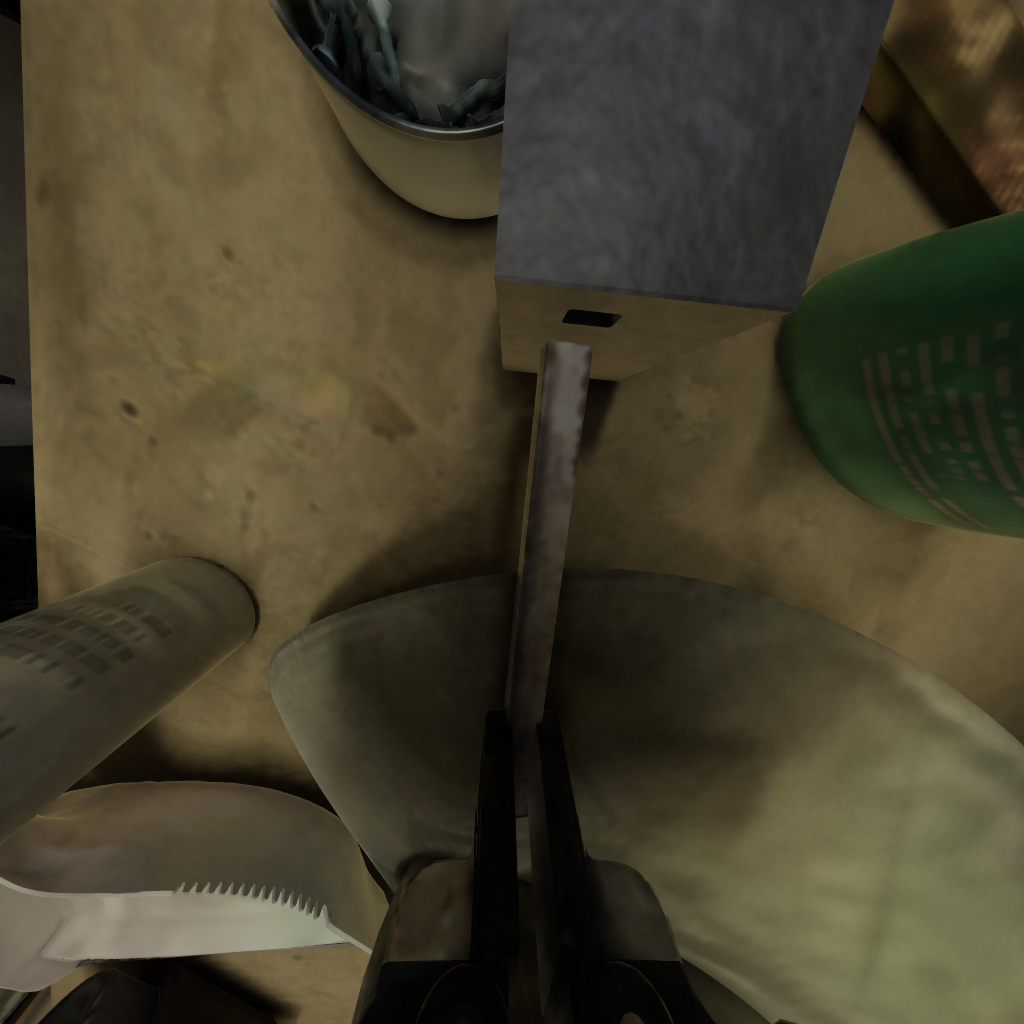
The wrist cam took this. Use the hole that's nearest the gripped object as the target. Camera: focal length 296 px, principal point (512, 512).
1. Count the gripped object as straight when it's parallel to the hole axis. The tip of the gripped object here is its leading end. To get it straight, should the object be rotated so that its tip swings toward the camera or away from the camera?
Toward the camera

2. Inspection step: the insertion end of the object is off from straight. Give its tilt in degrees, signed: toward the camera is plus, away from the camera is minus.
-3°

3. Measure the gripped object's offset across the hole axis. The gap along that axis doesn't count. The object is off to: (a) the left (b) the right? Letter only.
a

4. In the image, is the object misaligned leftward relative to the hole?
Yes

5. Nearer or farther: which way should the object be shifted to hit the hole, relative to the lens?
Farther

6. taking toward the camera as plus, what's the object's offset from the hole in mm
+1.6 mm
